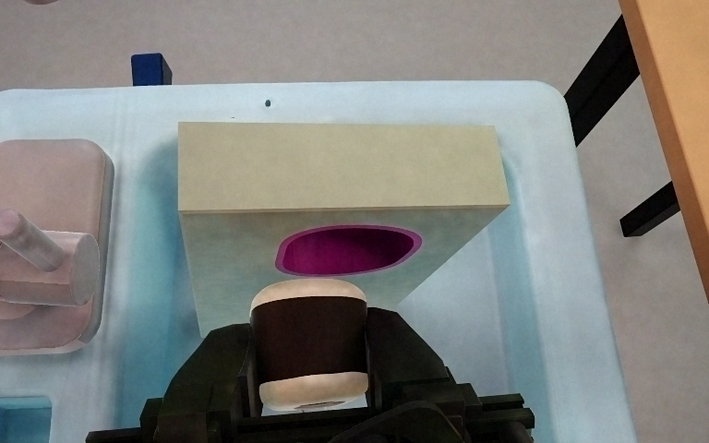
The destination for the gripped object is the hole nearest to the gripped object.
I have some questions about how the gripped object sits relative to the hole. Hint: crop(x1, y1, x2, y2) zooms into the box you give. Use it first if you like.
crop(100, 13, 530, 443)
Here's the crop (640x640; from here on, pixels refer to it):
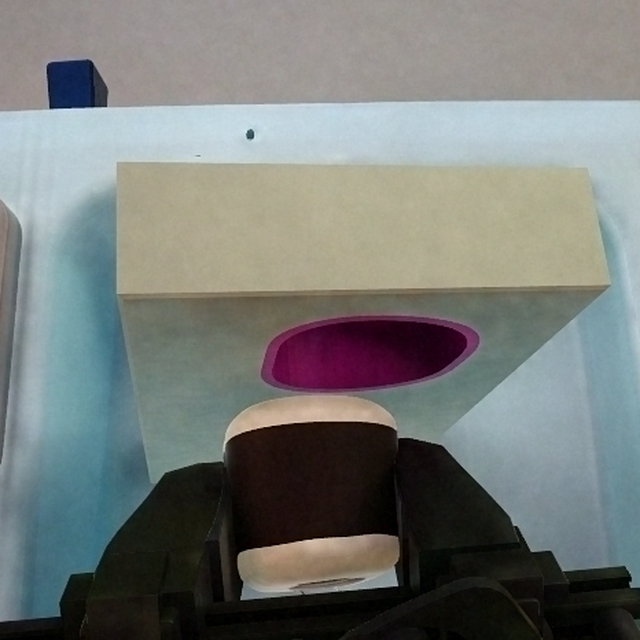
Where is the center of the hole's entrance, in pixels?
(365, 357)
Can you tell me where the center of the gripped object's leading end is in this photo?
(303, 411)
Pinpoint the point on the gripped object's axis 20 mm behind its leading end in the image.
(312, 511)
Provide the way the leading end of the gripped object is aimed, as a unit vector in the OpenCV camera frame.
[-0.11, -0.93, 0.34]
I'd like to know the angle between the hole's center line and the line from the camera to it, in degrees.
73
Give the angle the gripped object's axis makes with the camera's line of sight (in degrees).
76
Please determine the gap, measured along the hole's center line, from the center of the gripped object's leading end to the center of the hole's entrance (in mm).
8.3
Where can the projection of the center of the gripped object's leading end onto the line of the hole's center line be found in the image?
(369, 398)
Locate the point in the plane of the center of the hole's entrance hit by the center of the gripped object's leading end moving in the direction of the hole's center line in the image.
(300, 371)
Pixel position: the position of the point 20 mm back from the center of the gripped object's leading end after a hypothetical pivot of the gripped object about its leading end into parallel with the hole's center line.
(310, 512)
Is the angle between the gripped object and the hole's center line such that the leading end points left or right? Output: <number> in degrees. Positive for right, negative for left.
-1
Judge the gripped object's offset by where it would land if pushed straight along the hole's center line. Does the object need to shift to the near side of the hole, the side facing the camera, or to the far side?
near
